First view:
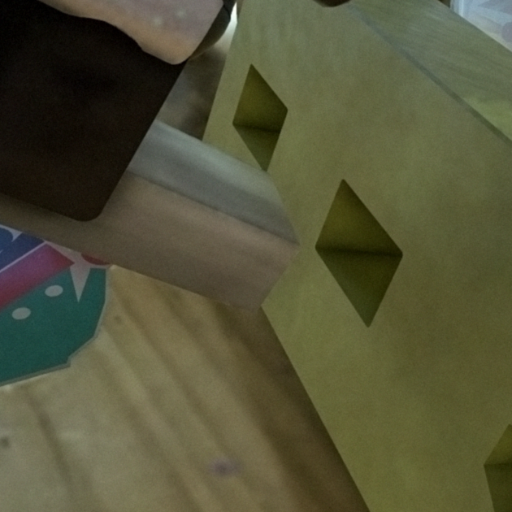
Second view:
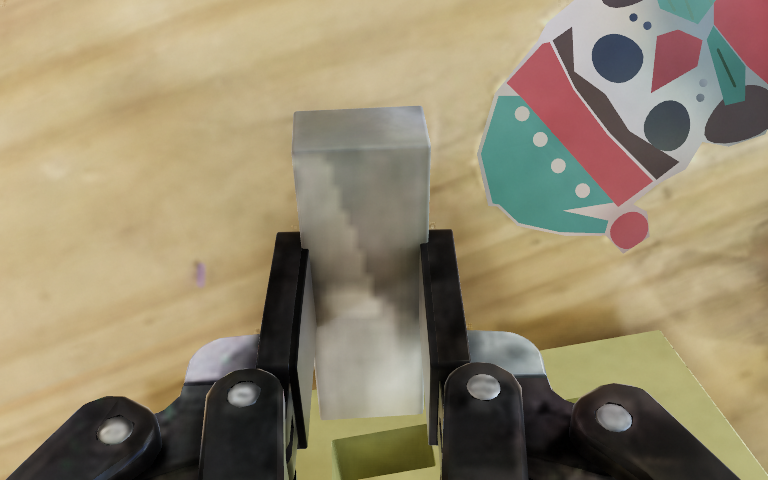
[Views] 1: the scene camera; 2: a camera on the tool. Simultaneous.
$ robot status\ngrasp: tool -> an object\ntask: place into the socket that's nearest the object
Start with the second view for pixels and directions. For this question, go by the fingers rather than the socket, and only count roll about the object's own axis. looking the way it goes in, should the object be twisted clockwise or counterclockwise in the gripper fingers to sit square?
clockwise
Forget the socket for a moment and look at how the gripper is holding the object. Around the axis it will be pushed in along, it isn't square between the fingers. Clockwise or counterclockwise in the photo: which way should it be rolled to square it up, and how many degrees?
clockwise, 3 degrees
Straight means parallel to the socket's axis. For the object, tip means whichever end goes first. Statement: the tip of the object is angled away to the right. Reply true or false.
false
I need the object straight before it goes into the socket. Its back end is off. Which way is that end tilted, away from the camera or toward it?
Toward the camera.
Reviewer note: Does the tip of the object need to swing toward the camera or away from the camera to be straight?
The tip needs to swing 14° toward the camera.
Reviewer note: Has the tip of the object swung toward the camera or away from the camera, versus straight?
The tip has swung 14° away from the camera.
